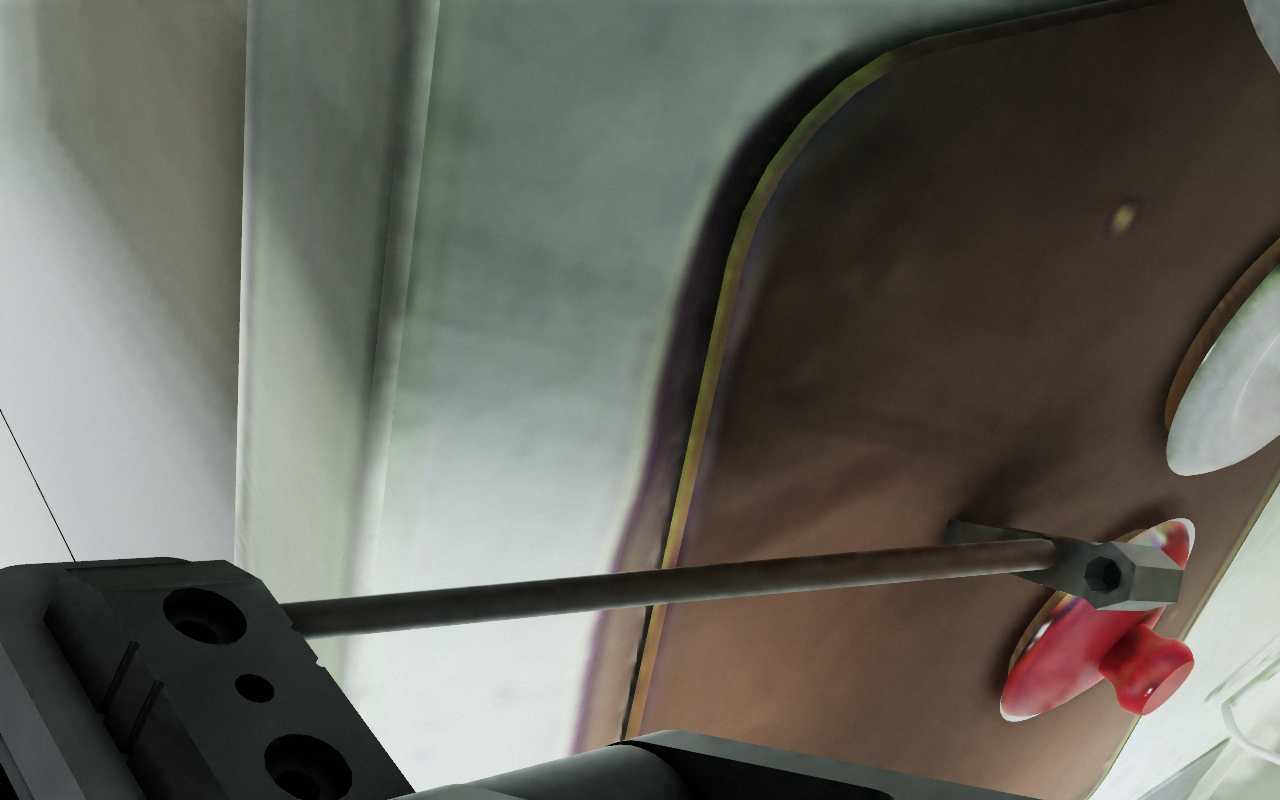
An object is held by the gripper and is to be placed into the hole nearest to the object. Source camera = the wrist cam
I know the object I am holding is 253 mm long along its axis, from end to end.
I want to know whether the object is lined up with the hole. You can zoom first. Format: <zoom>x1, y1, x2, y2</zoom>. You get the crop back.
<zoom>910, 440, 1170, 700</zoom>
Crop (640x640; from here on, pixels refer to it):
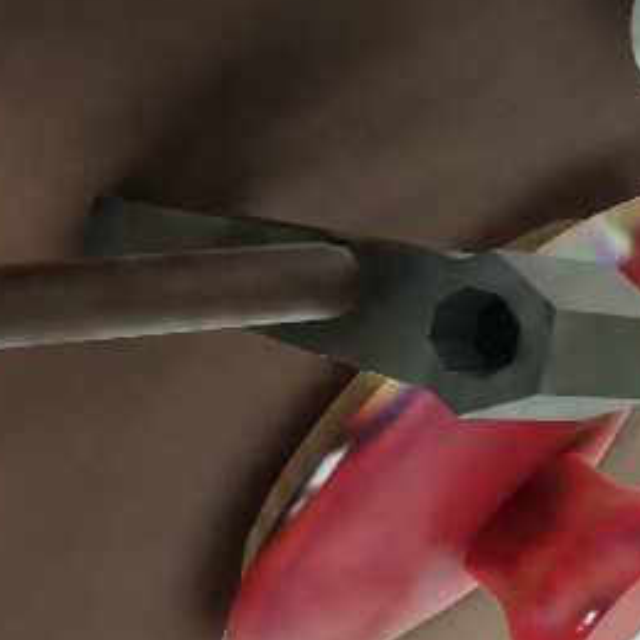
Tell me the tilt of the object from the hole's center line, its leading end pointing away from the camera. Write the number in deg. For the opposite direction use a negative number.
+1.0
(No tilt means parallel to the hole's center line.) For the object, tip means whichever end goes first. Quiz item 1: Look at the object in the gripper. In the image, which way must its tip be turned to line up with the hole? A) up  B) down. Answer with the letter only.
B
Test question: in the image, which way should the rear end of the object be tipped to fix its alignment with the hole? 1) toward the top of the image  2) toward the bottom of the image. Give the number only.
1
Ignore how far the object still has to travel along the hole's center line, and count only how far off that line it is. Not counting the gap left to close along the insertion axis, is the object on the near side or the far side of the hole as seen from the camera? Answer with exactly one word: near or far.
far
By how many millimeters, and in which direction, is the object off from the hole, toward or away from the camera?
12 mm away from the camera
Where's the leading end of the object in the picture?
(337, 278)
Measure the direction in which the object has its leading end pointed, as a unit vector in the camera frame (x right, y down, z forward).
[0.63, 0.05, 0.78]
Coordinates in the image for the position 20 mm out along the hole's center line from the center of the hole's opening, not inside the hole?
(381, 325)
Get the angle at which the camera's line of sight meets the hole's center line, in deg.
20.4°
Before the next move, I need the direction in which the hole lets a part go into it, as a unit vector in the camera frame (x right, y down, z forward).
[0.64, 0.13, 0.76]
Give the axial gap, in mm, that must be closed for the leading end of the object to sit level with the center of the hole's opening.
1 mm
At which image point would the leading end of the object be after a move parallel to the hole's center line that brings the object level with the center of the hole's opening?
(342, 279)
